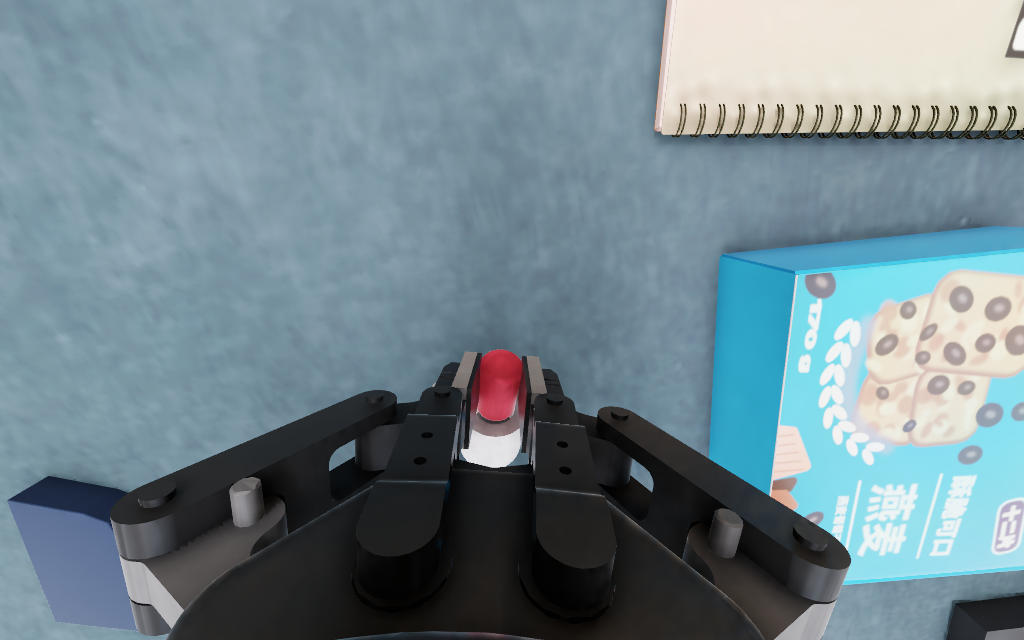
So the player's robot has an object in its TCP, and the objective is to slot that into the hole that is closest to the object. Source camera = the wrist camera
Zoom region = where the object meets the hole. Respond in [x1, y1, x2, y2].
[460, 360, 560, 460]
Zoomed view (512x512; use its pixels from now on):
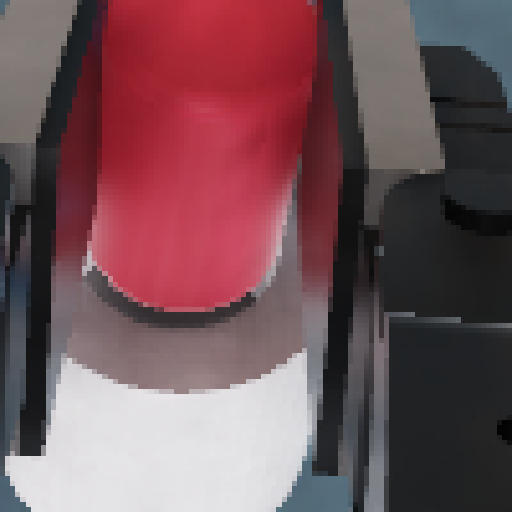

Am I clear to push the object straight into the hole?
Yes. It's lined up and straight, so push it straight in.

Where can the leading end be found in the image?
(181, 232)

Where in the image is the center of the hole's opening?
(177, 237)

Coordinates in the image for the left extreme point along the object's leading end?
(82, 218)

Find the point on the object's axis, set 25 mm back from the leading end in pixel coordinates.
(208, 53)

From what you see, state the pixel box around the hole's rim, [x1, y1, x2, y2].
[73, 153, 278, 328]

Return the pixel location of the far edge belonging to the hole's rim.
(188, 153)

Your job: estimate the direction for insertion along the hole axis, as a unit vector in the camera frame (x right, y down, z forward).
[-0.11, 0.73, 0.68]

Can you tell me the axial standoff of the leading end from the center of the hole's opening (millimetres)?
1 mm

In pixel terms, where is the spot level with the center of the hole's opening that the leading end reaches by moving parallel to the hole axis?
(180, 239)
